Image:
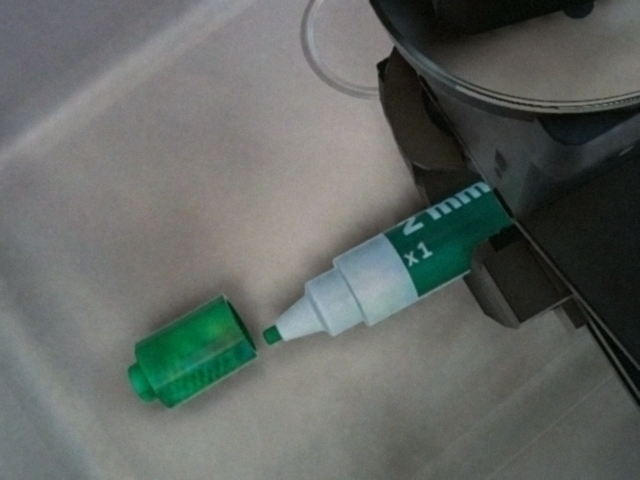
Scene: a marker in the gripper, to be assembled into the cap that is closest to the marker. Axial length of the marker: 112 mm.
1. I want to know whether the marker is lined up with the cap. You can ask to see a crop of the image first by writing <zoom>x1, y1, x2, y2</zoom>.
<zoom>200, 190, 420, 410</zoom>
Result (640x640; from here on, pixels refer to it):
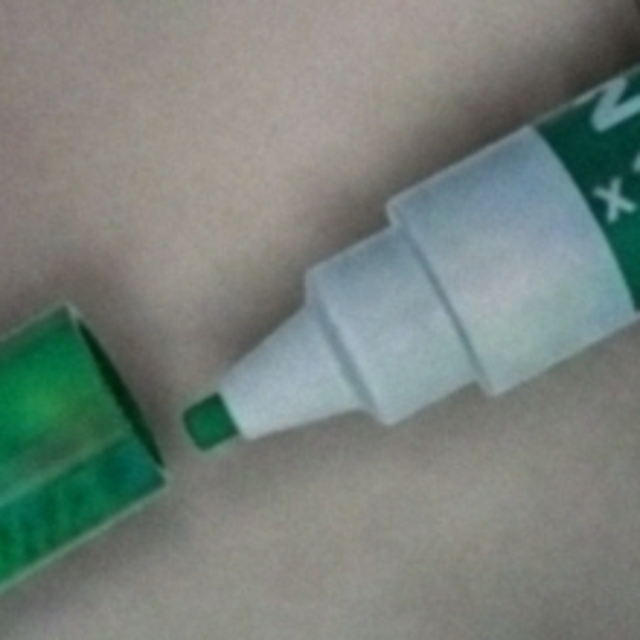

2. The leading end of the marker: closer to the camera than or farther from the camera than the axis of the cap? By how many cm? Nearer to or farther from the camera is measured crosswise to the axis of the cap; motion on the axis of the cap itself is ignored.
Unclear from this view: somewhere between 1.00 cm closer and 0.10 cm farther. I'd look again from closer, or from another side.

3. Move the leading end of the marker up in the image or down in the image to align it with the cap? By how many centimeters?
up, 0.54 cm

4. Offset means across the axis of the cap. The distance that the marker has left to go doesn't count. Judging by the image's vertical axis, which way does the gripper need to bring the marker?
Up

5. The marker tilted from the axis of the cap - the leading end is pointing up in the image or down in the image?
up

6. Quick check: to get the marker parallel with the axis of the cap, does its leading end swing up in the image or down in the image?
down
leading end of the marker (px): (189, 433)
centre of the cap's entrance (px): (121, 393)
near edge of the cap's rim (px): (113, 396)
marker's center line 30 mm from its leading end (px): (528, 251)
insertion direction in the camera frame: [-0.86, 0.50, -0.06]
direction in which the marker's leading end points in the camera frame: [-0.88, 0.47, -0.06]
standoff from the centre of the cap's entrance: 0.34 cm
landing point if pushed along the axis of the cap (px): (151, 456)
